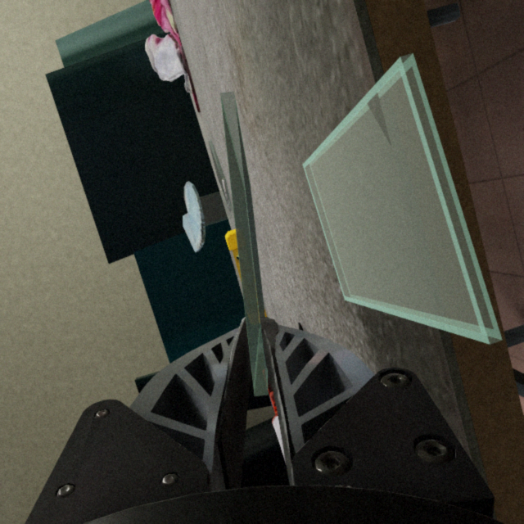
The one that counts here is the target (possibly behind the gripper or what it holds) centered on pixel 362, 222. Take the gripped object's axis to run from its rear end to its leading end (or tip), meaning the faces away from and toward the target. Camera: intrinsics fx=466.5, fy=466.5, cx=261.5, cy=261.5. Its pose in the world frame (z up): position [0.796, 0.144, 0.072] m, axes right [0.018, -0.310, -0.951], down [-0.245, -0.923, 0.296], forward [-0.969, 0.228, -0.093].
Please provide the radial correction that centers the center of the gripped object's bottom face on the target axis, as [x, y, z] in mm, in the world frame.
[6.2, -2.4, 0.0]
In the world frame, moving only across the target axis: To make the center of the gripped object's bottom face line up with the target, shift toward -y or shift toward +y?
-y
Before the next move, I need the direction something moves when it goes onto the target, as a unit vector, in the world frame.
[0.00, 0.00, -1.00]
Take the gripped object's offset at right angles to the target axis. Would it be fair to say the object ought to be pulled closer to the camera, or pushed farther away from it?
pulled
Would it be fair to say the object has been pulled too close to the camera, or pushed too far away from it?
pushed
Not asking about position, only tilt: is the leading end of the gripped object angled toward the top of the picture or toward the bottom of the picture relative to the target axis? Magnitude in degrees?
down, 11 degrees
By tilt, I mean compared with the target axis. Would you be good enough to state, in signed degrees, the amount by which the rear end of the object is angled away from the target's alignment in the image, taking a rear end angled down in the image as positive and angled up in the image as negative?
-11°
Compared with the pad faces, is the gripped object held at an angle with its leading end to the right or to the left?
right
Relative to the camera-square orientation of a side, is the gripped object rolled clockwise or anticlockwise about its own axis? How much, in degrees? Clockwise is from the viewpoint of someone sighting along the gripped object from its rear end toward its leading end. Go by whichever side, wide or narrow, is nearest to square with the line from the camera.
anticlockwise, 2 degrees
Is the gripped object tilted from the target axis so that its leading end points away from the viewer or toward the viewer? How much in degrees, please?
toward, 6 degrees
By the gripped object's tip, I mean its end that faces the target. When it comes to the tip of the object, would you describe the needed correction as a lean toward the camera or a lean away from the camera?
Away
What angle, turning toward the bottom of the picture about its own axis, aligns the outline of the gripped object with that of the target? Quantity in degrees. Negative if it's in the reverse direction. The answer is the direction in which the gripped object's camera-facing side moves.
+2
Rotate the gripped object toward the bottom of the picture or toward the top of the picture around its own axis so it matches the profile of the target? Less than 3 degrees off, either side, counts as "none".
none
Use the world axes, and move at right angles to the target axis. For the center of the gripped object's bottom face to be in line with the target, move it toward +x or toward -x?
+x
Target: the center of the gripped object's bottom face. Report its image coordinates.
[256, 253]
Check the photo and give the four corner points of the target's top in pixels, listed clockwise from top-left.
[403, 51], [489, 345], [343, 300], [302, 163]
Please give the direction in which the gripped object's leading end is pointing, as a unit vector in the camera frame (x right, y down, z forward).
[0.99, -0.11, 0.00]
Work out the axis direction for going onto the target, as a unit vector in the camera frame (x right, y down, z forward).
[0.95, -0.30, 0.09]
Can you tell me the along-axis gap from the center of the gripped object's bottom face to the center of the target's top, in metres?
0.0494 m
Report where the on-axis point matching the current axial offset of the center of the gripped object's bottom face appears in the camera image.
[258, 254]
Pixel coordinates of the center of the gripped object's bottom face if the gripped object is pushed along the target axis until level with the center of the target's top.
[357, 221]
